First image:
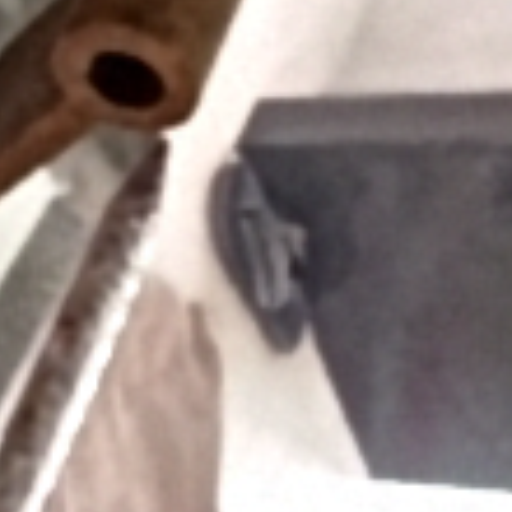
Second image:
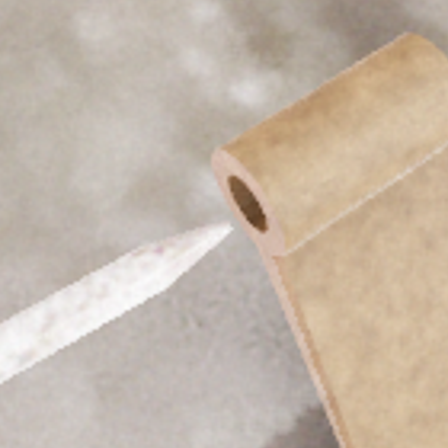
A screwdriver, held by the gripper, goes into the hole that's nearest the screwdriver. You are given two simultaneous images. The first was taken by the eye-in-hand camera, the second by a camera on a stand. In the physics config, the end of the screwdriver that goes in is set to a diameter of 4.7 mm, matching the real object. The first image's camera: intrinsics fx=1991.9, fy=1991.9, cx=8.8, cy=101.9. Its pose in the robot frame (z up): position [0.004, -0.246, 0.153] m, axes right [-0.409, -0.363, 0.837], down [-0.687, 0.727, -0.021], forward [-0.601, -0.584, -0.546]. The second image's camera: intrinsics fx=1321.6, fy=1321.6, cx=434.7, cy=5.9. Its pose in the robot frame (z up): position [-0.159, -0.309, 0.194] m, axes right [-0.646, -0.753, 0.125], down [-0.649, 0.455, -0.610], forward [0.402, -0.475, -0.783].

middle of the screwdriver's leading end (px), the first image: [165, 140]
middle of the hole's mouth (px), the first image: [125, 80]
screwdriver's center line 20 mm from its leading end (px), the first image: [86, 318]
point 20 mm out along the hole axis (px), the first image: [43, 259]
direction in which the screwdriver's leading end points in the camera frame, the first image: [0.36, -0.68, 0.64]
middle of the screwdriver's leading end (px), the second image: [229, 225]
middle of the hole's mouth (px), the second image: [247, 203]
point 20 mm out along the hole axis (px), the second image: [84, 308]
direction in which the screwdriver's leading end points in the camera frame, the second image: [0.79, -0.39, 0.48]
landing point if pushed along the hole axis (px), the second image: [264, 202]
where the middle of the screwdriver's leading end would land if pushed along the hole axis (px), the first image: [181, 102]
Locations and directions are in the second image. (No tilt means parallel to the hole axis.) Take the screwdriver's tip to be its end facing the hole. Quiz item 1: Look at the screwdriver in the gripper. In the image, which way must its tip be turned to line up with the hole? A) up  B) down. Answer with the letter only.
A
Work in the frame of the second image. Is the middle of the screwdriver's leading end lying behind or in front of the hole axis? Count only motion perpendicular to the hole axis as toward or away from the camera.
in front
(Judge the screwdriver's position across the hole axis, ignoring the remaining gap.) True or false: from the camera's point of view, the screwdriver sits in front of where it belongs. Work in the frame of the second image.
True
